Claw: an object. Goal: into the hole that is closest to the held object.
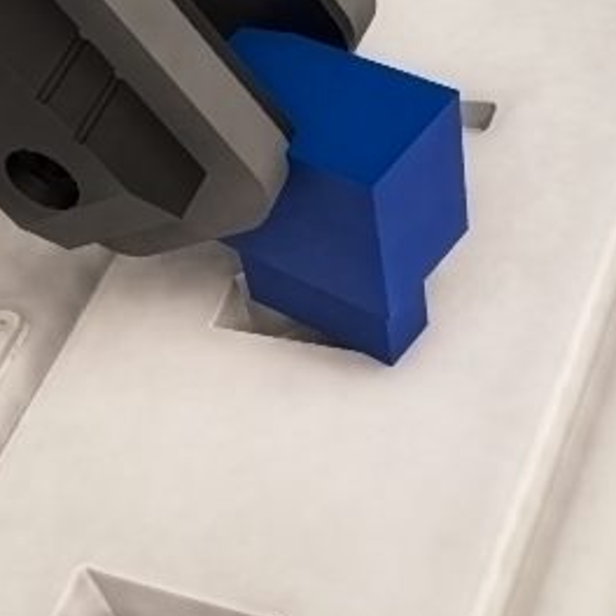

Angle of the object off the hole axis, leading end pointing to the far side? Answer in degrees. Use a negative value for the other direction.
2

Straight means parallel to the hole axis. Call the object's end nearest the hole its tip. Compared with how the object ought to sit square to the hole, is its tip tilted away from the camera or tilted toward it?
Away from the camera

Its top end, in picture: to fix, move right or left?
left

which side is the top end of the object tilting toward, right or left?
right

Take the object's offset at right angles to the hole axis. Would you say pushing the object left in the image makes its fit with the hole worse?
No

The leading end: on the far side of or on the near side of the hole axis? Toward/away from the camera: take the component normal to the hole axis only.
Near side

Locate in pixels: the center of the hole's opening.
(313, 300)

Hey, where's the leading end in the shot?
(343, 303)

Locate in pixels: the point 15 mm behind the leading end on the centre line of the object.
(323, 193)

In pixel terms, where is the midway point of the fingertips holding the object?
(199, 79)

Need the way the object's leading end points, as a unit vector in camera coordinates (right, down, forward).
[0.24, 0.60, 0.76]

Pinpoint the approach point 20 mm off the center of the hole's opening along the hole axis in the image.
(267, 151)

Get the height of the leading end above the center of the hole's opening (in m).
0.0012

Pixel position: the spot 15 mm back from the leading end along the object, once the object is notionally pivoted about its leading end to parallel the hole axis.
(311, 192)

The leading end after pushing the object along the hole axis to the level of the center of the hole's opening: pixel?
(345, 312)
